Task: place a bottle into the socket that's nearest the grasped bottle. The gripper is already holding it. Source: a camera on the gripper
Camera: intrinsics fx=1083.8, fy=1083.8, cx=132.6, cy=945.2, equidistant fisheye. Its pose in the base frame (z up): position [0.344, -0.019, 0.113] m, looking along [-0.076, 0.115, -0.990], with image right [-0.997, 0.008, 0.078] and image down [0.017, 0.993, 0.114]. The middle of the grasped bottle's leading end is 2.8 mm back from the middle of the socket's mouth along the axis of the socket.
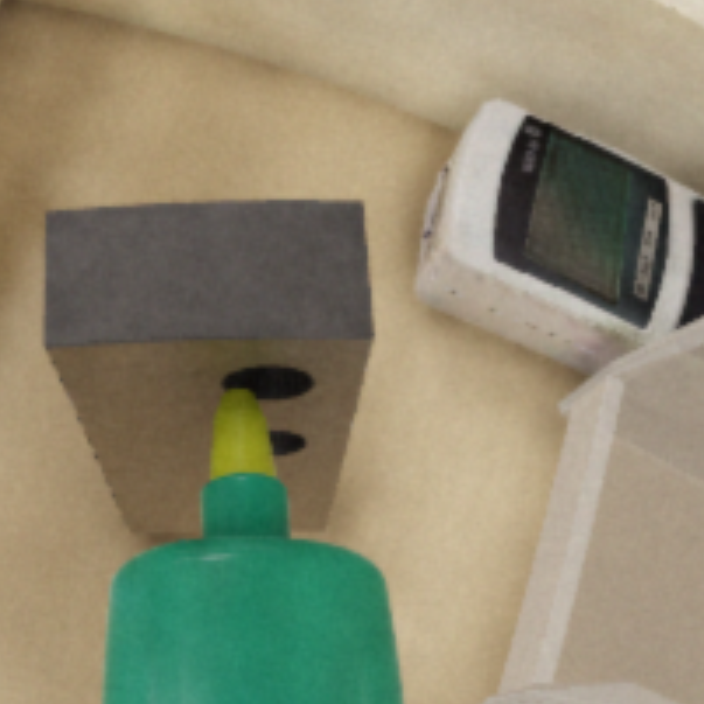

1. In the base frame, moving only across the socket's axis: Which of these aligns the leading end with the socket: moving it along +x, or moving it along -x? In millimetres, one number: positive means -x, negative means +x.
+5.2

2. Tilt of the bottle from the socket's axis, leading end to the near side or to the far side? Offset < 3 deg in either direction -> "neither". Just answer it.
Far side

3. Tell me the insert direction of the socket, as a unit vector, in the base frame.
[0.00, -1.00, 0.00]

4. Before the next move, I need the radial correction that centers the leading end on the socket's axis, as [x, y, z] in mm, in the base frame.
[-5.2, 0.0, -1.1]

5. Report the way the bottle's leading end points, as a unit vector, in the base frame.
[0.01, -1.00, -0.09]

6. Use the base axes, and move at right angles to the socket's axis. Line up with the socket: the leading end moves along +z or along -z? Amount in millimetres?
1.1 mm -z

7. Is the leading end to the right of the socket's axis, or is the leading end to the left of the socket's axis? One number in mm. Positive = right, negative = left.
-4.9
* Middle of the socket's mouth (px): (268, 383)
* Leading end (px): (238, 394)
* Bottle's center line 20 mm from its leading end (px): (244, 506)
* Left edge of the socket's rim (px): (221, 384)
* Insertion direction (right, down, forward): [-0.01, -0.99, -0.11]
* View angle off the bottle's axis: 62 deg
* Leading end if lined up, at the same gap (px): (268, 399)
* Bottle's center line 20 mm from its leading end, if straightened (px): (241, 510)
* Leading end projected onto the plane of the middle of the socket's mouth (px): (237, 379)
